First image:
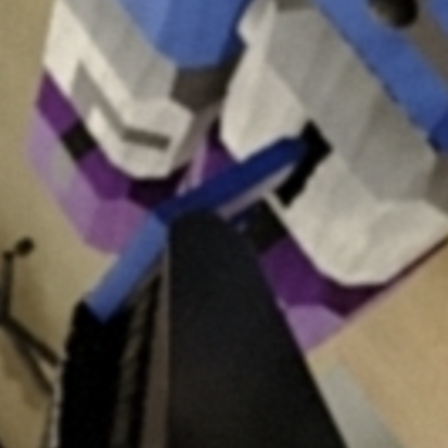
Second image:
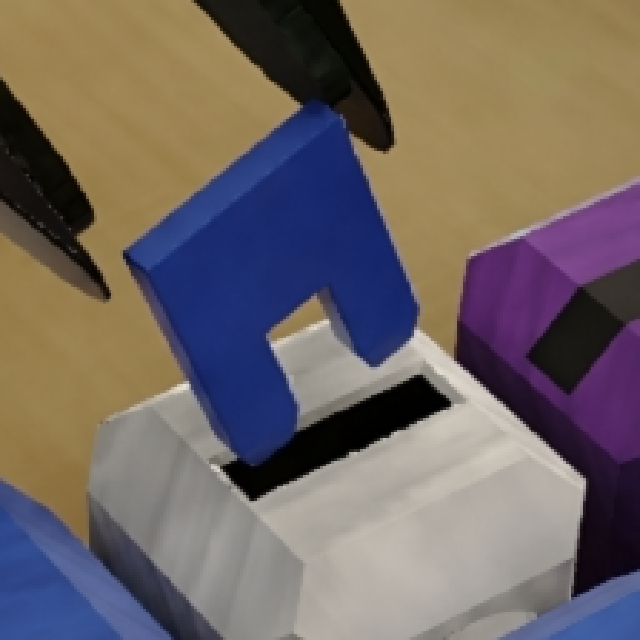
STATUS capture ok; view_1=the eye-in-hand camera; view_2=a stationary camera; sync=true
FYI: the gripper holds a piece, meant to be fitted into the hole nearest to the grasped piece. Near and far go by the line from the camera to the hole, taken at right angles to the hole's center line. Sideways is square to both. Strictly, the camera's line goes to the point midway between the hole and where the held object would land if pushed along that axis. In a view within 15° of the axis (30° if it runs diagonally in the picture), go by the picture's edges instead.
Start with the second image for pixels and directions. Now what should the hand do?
Swing the piece's rear end 18 degrees right and 9 degrees to the far side, pivoting on its leading end. Roll it 2 degrees clockwise, as seen from its rear end. Shift the piece 0.5 mm right. Then push it straight in.
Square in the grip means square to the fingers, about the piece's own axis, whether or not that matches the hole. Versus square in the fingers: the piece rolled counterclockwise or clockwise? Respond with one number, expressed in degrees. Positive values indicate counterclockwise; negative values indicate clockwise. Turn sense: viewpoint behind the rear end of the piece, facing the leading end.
1
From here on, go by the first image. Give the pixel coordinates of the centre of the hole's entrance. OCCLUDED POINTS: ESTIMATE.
[294, 168]
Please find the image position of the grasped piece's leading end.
[272, 180]
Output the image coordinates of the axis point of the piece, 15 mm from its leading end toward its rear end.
[178, 238]
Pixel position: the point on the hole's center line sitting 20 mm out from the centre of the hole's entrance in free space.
[139, 263]
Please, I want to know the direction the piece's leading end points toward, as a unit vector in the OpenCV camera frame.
[0.68, -0.23, 0.70]
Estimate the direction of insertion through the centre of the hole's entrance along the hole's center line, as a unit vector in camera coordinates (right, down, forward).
[0.81, -0.38, 0.44]
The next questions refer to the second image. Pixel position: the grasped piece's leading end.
[331, 399]
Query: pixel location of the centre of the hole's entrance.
[338, 430]
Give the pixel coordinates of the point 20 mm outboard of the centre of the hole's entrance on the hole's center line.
[347, 202]
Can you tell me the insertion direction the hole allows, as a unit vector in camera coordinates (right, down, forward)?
[0.05, 0.71, 0.71]
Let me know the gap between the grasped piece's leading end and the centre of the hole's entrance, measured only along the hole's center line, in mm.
3.2
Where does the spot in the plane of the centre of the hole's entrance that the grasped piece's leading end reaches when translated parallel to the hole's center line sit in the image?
[329, 433]
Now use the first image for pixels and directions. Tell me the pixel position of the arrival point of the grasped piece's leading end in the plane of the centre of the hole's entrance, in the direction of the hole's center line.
[296, 166]
